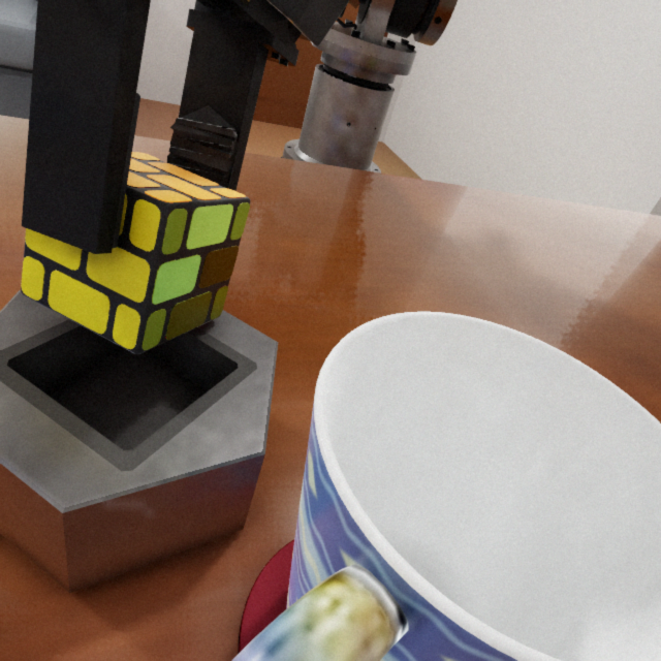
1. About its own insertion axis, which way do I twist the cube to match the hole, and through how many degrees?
Clockwise, through 5 degrees.
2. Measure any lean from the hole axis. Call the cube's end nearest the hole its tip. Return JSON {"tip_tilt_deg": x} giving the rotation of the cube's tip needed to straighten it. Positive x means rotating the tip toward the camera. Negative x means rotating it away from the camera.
{"tip_tilt_deg": -11}
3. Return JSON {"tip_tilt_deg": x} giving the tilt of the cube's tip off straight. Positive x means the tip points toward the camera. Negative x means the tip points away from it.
{"tip_tilt_deg": 11}
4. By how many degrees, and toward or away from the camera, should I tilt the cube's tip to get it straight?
11 degrees, away from the camera.
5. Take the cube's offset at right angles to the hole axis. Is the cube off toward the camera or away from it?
away
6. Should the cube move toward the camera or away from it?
toward
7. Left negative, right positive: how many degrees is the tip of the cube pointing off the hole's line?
-7°
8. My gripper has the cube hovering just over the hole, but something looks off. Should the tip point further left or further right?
Further right.
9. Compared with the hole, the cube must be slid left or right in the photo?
Right
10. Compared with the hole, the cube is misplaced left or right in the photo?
Left
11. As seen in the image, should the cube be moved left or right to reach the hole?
Right
